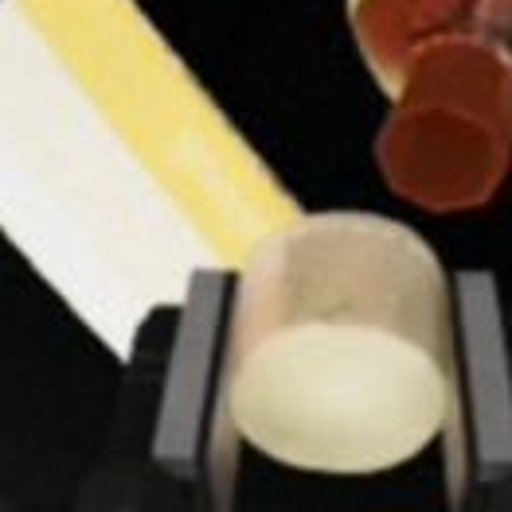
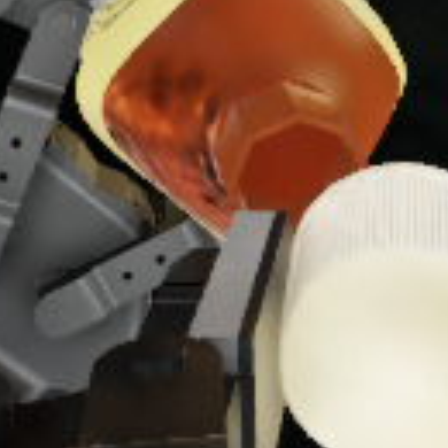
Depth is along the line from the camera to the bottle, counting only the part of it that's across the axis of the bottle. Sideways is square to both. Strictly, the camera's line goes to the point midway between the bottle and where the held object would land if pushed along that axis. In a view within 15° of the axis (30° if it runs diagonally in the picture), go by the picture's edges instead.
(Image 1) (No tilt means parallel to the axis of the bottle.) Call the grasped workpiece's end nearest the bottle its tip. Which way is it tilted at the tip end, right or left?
left

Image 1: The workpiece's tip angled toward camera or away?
away

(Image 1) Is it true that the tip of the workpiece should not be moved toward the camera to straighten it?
No

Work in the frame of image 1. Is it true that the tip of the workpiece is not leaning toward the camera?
Yes

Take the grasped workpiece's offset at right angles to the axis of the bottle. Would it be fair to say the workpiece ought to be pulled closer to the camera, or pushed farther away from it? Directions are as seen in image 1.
pulled

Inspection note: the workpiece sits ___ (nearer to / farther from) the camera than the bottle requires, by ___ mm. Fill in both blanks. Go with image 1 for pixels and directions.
Farther from, 2.6 mm

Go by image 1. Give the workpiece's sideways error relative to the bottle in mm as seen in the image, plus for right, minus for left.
-8.0 mm

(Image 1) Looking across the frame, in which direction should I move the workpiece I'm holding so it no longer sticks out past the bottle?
To the right.

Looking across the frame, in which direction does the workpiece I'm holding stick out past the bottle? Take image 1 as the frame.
To the left.
